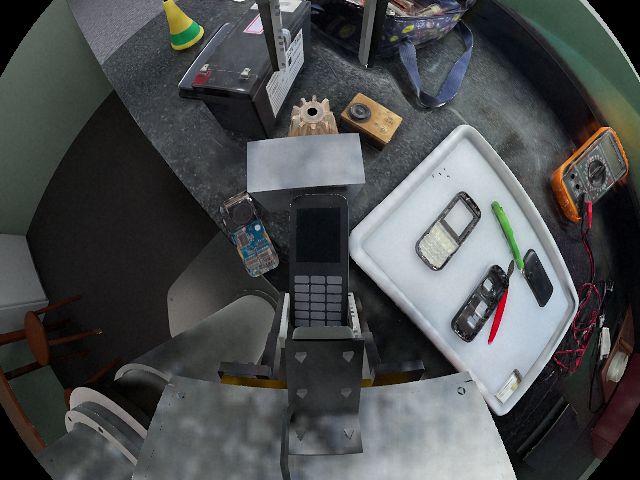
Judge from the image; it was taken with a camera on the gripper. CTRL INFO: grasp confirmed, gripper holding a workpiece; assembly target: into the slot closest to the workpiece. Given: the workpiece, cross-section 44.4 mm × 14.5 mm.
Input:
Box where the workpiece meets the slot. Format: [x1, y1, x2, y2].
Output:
[210, 160, 400, 350]
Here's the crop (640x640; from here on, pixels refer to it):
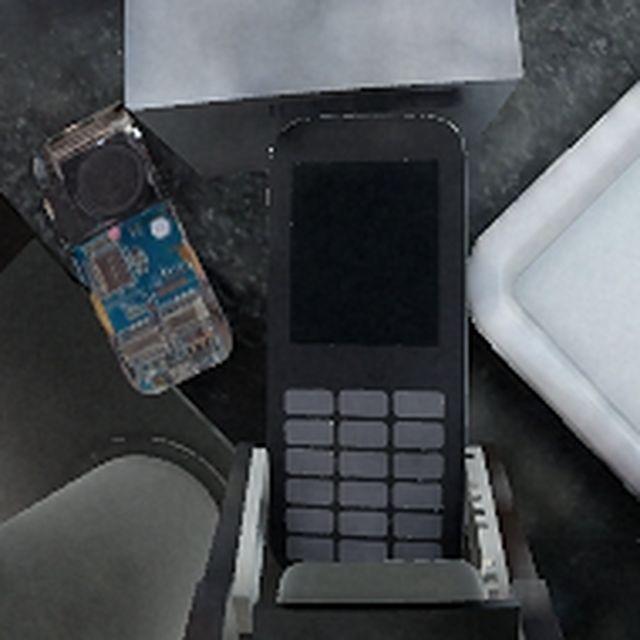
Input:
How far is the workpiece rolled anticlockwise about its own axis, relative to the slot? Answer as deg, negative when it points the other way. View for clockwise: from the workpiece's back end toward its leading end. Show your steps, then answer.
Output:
Across its leading end, its midline runs from (294, 123) to (445, 119)
Matched to the slot, that would run from (293, 120) to (445, 122)
So it's rolled about 8° anticlockwise
Answer: 8
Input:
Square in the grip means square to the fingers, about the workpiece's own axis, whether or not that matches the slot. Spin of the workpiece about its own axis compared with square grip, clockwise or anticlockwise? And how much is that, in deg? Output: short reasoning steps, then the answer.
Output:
Across its leading end, its midline runs from (294, 123) to (445, 119)
Square in the fingers, that would run from (293, 120) to (445, 122)
So it's rolled about 9° anticlockwise
Answer: anticlockwise, 9 degrees
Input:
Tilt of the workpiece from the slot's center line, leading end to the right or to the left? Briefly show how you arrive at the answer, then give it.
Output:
Leading end at (369, 121)
50 mm back along its center line: (368, 343)
If it were straight, that would be at (387, 342)
The difference has a component of 19.4 px to the left
At about 4.51 px/mm, that's 19.4 / 4.51 = 4.3 mm
Its back end leans asin(4.3 / 50) = 5° that way, so its leading end points to the right
Answer: right
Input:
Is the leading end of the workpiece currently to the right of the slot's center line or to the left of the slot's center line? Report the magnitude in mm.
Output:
left, 0.5 mm
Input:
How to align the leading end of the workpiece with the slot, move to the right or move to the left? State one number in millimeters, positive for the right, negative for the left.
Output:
0.5
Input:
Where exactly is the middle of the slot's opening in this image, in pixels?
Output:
(369, 103)
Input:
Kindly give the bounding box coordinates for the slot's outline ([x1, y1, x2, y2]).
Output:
[265, 87, 475, 120]
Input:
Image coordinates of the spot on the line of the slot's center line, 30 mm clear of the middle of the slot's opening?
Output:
(380, 231)
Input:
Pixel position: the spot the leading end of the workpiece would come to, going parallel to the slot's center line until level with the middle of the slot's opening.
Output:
(367, 99)
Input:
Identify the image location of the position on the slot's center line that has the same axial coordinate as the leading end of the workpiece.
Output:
(371, 124)
